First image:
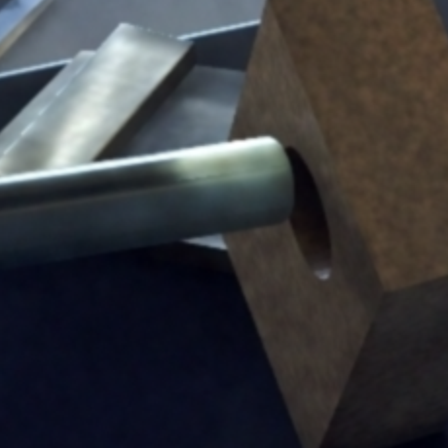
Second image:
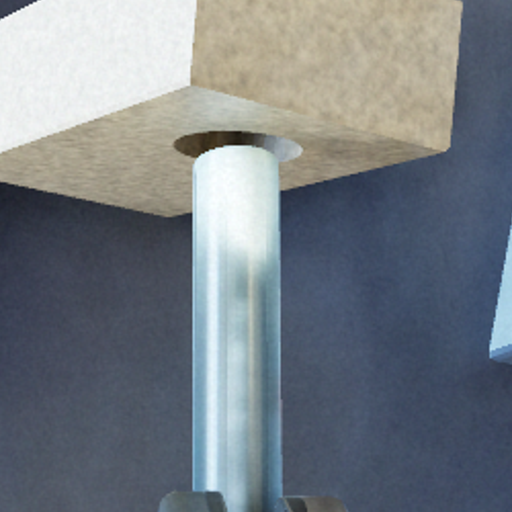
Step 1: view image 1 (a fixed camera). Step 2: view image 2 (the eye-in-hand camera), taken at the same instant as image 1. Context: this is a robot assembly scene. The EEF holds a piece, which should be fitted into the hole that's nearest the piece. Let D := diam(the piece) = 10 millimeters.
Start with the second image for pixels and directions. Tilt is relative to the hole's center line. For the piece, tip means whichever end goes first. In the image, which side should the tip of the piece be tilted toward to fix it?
Right

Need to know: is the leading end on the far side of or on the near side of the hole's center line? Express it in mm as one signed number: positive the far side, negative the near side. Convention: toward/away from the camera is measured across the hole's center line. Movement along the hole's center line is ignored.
-5.3

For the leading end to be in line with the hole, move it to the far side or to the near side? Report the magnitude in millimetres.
5.3 mm to the far side

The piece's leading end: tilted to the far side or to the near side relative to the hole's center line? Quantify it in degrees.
10.3 degrees to the far side

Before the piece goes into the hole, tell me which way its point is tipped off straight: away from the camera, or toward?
Away

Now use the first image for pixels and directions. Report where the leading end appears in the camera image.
(276, 180)

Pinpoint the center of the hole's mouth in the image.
(305, 212)

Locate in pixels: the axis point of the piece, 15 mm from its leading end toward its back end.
(154, 199)

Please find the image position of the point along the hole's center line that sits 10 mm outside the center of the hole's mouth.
(223, 236)

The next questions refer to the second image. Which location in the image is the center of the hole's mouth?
(237, 148)

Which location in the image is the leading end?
(235, 162)

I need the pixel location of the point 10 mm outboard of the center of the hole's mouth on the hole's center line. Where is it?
(230, 229)

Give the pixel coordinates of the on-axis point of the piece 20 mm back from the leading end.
(236, 323)

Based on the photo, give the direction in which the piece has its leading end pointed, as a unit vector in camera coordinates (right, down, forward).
[0.03, -0.98, 0.19]

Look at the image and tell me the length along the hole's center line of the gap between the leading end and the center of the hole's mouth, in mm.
3.0

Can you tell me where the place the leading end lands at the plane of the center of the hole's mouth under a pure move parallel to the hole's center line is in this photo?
(238, 136)

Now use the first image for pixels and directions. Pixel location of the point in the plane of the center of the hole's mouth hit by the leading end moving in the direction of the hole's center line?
(301, 173)

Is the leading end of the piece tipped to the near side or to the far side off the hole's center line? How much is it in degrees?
9.6 degrees to the far side

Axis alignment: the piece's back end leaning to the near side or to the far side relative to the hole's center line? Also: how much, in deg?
9.6 degrees to the near side

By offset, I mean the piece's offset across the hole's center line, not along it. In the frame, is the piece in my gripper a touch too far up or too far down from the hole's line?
up

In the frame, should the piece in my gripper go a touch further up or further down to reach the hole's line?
down
